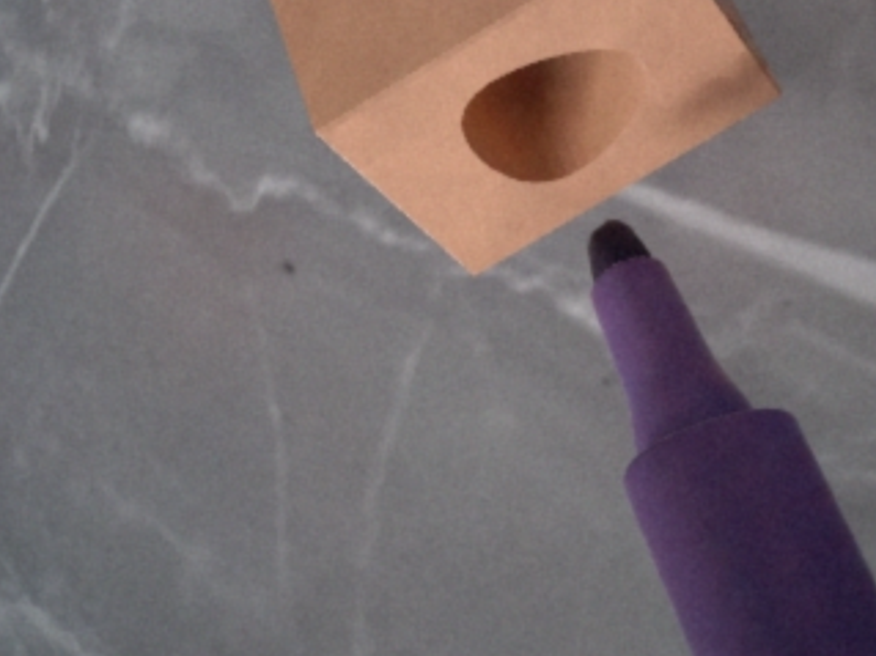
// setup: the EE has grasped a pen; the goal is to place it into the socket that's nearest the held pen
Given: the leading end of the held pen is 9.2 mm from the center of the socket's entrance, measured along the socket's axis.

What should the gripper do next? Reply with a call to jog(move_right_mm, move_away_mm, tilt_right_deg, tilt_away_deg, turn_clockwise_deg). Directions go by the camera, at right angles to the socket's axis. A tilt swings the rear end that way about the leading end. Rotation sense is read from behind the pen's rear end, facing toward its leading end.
jog(-0.3, -5.3, 0, 0, 0)

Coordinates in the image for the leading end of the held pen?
[604, 220]

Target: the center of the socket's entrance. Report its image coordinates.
[555, 115]

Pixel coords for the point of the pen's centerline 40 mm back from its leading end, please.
[776, 605]

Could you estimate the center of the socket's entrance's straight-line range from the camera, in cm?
18.0 cm

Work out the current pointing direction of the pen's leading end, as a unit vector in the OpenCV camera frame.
[-0.33, -0.72, 0.62]

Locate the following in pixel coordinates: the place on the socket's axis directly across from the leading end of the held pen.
[588, 190]

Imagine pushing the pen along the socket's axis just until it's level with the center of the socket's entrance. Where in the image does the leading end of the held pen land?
[572, 146]
